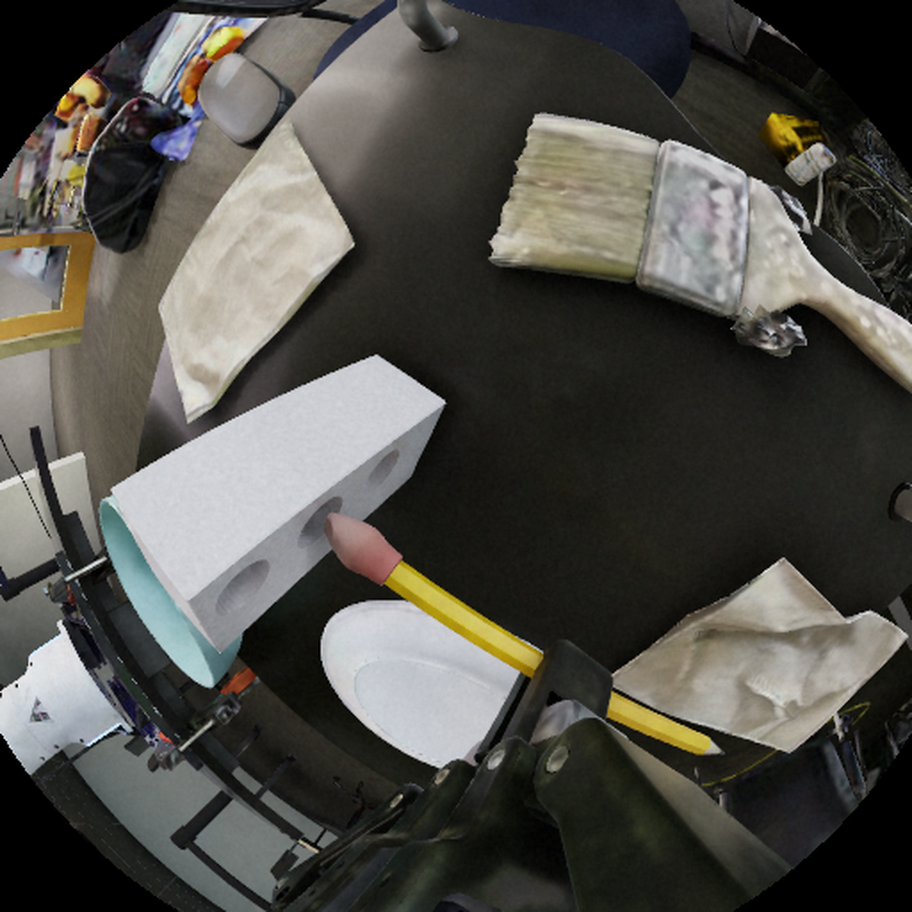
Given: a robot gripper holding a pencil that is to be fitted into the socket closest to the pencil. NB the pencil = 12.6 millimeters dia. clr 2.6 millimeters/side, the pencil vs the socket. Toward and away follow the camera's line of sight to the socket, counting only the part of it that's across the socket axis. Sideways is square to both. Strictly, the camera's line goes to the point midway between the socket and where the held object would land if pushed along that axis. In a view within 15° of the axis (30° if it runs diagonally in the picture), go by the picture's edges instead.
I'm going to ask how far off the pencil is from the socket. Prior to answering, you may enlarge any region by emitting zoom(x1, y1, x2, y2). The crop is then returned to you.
zoom(260, 410, 480, 630)
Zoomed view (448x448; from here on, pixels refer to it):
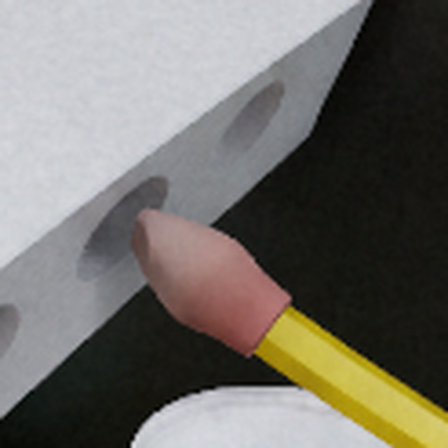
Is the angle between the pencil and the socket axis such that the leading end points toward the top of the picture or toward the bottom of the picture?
down
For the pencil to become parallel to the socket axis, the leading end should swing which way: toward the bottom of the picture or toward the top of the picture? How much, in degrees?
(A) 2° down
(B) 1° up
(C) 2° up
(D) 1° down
C
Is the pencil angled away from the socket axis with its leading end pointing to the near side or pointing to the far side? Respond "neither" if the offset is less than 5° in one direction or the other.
neither
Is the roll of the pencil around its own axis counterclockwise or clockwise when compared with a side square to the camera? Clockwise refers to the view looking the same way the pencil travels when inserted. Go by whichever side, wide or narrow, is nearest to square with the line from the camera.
clockwise
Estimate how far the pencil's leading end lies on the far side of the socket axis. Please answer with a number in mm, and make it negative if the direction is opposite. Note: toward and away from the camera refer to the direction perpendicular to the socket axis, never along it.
-1.6
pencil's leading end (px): (136, 225)
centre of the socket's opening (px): (124, 229)
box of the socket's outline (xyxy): [76, 175, 169, 281]
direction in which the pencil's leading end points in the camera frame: [-0.81, -0.57, 0.08]
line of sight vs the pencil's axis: 75°
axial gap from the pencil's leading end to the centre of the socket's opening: 1.4 mm
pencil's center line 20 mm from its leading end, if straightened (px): (258, 324)
